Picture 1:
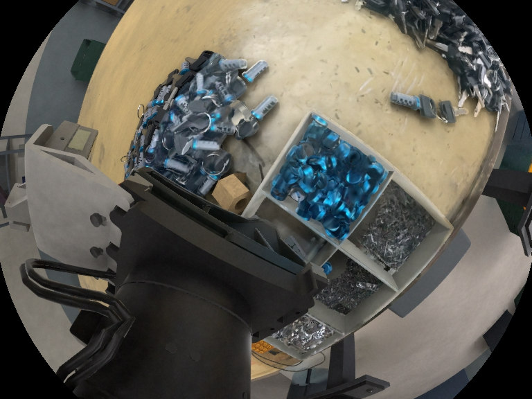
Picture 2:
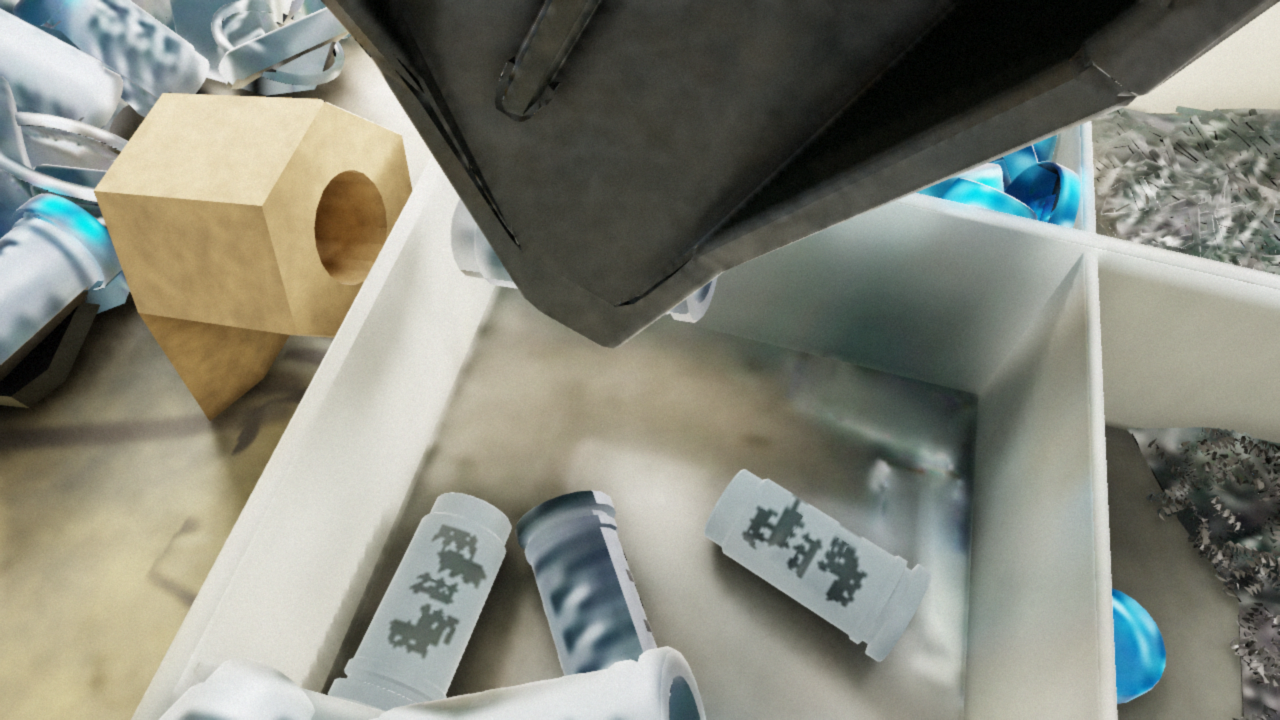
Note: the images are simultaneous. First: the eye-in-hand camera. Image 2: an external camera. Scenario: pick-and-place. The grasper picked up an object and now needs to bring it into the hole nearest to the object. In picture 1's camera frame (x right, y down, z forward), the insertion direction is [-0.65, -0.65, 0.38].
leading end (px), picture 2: (473, 230)
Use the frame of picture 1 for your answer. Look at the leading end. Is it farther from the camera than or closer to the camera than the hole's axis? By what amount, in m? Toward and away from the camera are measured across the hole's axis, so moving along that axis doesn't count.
closer, 0.0020 m
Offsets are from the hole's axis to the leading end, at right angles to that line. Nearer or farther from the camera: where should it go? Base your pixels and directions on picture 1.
farther
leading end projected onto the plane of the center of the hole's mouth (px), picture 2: (341, 218)
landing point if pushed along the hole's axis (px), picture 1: (238, 204)
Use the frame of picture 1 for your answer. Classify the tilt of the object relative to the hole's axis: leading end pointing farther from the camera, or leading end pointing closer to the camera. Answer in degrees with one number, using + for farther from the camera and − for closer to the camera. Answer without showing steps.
-2.1
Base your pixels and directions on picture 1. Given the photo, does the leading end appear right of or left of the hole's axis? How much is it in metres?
left, 0.0019 m
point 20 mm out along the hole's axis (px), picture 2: (483, 240)
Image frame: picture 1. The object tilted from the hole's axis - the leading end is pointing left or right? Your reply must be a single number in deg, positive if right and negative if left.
-0.2
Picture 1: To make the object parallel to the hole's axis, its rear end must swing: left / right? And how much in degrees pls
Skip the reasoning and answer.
left, 0.2 degrees
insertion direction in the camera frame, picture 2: [-0.93, -0.13, 0.33]
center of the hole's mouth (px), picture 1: (240, 204)
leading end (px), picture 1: (251, 219)
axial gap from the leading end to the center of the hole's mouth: 0.0199 m
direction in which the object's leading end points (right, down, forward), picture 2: [-0.94, -0.16, 0.32]
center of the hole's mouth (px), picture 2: (352, 228)
